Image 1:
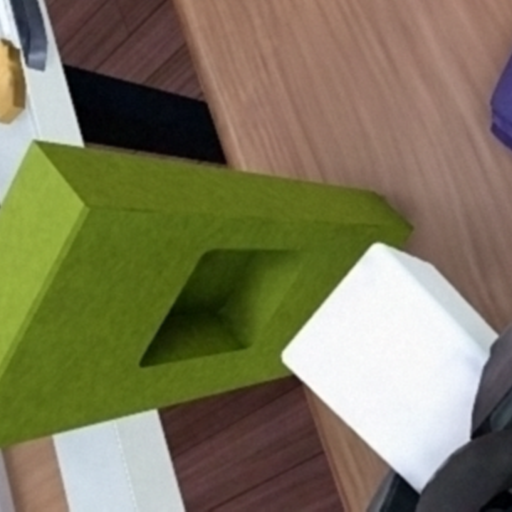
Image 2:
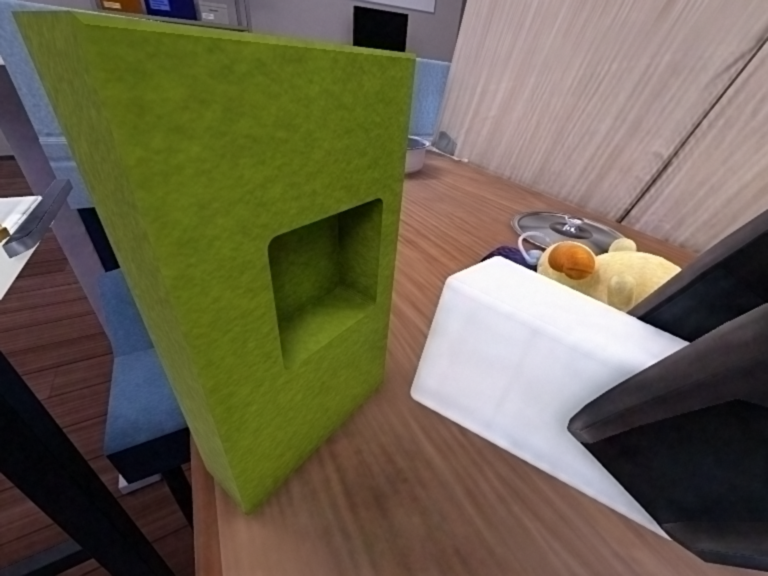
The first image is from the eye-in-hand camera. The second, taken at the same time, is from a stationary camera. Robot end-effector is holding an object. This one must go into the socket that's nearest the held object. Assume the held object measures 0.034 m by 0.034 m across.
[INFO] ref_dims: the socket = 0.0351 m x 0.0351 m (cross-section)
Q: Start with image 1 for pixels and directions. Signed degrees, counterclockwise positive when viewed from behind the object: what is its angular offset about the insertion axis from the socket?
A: -13
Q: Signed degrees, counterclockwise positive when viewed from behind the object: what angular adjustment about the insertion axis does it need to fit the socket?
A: +13
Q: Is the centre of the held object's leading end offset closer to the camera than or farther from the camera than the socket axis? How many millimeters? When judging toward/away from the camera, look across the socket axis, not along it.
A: 2 mm closer
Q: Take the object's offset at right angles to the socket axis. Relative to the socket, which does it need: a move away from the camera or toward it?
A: away
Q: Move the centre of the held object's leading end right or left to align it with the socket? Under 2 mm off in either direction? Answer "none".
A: Left
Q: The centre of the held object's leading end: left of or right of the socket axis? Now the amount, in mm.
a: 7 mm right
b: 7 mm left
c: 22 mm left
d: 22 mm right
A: d
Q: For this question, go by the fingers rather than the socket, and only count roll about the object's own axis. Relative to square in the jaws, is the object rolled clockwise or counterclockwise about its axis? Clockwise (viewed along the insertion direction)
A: Clockwise
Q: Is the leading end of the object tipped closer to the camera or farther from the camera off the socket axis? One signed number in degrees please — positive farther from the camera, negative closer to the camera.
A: -1
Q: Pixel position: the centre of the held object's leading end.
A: (360, 304)
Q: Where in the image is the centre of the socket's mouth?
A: (231, 304)
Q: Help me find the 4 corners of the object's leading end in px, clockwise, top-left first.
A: (374, 237), (429, 261), (348, 358), (274, 356)
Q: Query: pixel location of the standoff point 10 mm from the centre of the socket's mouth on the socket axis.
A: (254, 331)
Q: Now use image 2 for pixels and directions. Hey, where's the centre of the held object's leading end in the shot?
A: (454, 320)
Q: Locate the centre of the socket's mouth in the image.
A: (335, 282)
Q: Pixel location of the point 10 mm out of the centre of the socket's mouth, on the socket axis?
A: (367, 298)
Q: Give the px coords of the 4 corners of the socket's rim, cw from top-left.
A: (265, 239), (383, 196), (375, 307), (284, 373)
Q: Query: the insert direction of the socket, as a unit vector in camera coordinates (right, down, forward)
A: [-0.80, -0.38, 0.47]
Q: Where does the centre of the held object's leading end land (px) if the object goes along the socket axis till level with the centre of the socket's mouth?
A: (381, 285)
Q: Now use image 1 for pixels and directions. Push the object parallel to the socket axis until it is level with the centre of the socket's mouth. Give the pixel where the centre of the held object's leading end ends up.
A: (299, 242)
